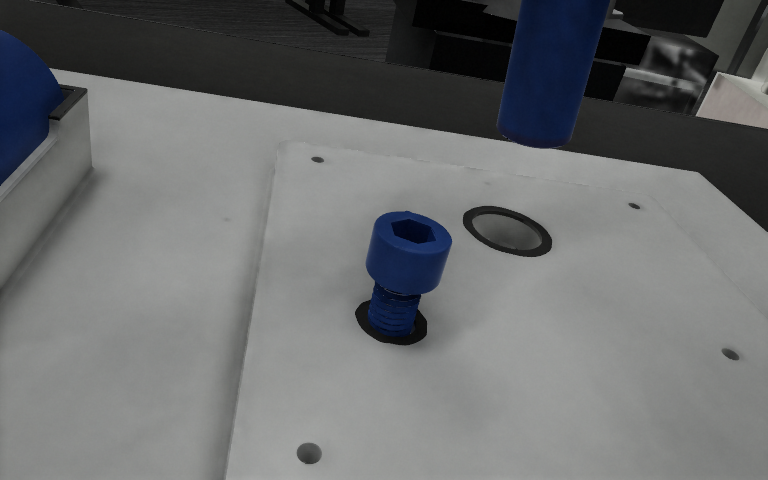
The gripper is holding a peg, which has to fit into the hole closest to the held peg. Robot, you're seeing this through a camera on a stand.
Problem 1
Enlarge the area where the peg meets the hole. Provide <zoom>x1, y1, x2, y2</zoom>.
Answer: <zoom>330, 0, 700, 370</zoom>
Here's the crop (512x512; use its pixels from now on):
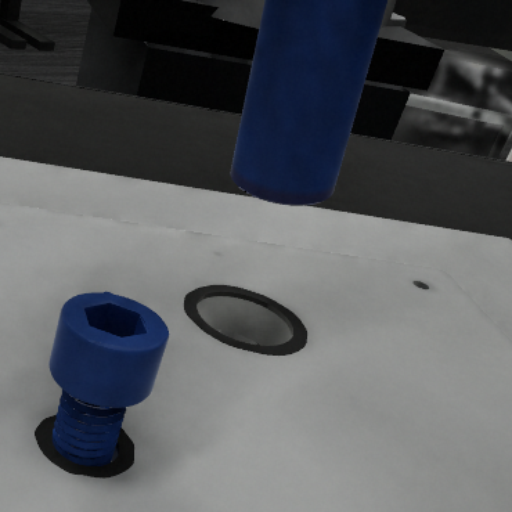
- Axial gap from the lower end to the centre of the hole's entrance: 24.7 mm
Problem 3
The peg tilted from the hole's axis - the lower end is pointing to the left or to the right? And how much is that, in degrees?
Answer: Right, 5 degrees
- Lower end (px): (281, 183)
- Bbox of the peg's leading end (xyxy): [229, 161, 333, 207]
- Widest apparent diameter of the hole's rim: 101 px
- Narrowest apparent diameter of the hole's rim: 46 px
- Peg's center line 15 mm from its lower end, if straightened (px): (314, 89)
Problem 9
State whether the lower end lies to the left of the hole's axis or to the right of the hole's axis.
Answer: Left
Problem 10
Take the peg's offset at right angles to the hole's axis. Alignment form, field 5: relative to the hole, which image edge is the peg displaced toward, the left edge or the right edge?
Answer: Left edge
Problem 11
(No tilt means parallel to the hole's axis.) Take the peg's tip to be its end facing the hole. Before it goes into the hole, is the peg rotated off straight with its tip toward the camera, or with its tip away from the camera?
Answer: It's rotated with its tip away from the camera.
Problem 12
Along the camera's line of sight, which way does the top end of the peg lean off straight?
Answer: Toward the camera
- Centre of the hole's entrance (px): (244, 317)
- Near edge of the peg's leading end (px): (273, 204)
